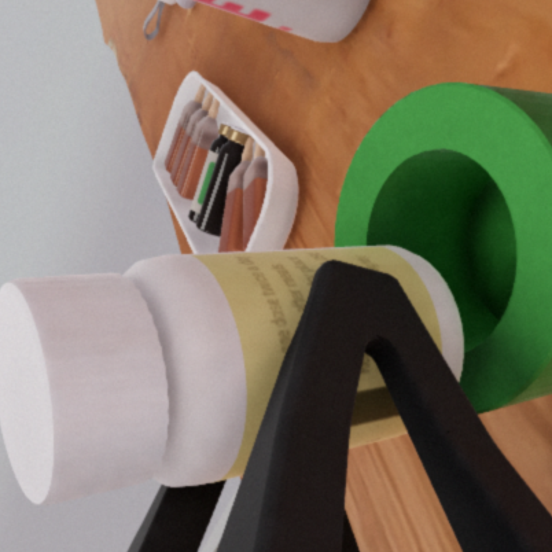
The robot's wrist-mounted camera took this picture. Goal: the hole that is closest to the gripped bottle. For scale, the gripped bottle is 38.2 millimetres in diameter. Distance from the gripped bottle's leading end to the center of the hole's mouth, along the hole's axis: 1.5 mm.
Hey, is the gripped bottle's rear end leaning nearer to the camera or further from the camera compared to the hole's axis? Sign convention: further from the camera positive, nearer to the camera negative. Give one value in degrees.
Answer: 1

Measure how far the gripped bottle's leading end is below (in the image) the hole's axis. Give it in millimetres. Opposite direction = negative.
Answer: 15.6

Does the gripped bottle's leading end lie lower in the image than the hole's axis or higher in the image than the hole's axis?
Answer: Lower

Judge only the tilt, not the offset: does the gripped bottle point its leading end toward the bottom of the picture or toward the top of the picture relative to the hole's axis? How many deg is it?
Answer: 1 deg down

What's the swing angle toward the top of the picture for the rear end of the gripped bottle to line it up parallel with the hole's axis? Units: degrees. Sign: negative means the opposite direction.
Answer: -1

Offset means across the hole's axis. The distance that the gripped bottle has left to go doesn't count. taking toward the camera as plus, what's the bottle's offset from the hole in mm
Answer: -9.9 mm

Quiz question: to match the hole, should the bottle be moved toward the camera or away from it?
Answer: Toward it
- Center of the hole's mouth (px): (433, 255)
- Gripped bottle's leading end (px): (402, 337)
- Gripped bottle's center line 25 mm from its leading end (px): (301, 352)
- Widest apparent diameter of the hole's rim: 208 px
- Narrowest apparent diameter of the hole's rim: 150 px
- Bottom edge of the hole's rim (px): (445, 357)
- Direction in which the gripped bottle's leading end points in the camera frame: [0.81, -0.11, 0.58]
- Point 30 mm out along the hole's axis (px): (307, 265)
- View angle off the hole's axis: 45 deg
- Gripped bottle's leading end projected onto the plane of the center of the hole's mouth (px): (407, 337)
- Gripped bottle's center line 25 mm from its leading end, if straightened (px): (303, 354)
